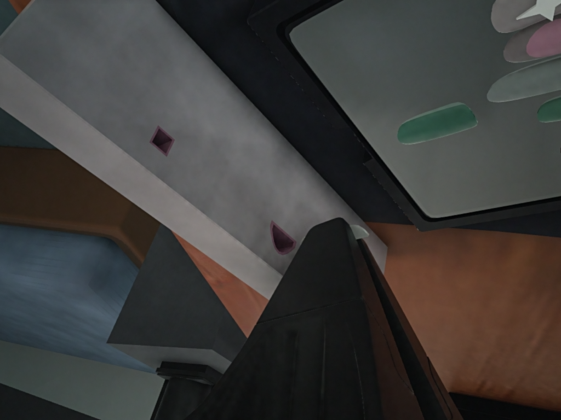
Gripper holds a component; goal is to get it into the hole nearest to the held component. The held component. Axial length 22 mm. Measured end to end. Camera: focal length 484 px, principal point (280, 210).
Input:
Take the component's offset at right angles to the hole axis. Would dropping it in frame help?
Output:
No
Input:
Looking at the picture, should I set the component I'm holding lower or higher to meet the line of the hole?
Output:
higher
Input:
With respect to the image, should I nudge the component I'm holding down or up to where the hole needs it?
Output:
up
